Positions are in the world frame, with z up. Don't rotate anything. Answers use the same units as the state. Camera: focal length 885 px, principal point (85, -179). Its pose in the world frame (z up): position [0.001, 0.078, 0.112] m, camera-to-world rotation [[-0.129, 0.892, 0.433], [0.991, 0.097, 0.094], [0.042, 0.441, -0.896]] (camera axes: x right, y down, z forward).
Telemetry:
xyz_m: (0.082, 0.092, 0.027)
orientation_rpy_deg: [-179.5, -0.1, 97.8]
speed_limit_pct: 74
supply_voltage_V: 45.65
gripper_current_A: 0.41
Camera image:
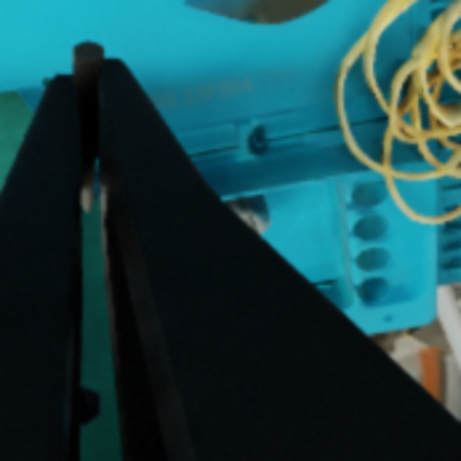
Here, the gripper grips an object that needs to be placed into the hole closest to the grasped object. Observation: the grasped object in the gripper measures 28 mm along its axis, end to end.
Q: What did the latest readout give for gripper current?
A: 0.41 A

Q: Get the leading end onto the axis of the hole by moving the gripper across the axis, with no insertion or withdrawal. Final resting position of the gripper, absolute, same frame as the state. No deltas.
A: (0.083, 0.088, 0.033)

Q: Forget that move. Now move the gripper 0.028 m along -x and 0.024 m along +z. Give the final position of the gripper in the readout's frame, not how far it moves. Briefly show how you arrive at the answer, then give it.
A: Now at (0.082, 0.092, 0.027)
Move by (-0.028, 0.000, 0.024)
x: 0.082 - 0.028 = 0.054
y: 0.092 + 0.000 = 0.092
z: 0.027 + 0.024 = 0.051
So: (0.054, 0.092, 0.051)
